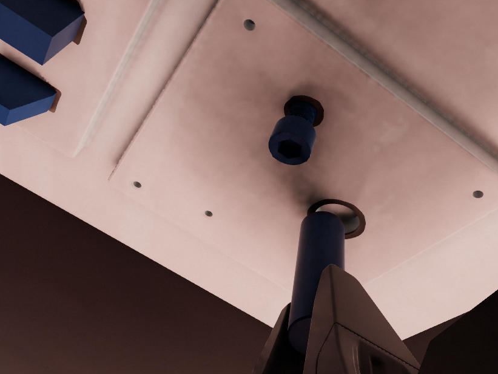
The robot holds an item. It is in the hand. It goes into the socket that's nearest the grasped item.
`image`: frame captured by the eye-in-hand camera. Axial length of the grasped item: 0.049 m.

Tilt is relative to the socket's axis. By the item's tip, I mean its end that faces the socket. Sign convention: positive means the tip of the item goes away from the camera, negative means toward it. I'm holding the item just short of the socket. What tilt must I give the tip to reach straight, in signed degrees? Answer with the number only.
-14

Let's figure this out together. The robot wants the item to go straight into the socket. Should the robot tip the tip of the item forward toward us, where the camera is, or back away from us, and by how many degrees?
Forward toward us, 14 degrees.

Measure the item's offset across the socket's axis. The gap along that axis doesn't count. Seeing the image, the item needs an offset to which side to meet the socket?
The right

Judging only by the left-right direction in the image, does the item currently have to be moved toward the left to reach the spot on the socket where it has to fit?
No

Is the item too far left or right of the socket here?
left

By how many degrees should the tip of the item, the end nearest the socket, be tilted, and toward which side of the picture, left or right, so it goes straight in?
7° to the right

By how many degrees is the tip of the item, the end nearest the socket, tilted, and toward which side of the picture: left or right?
7° to the left

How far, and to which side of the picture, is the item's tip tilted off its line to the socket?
7° to the left
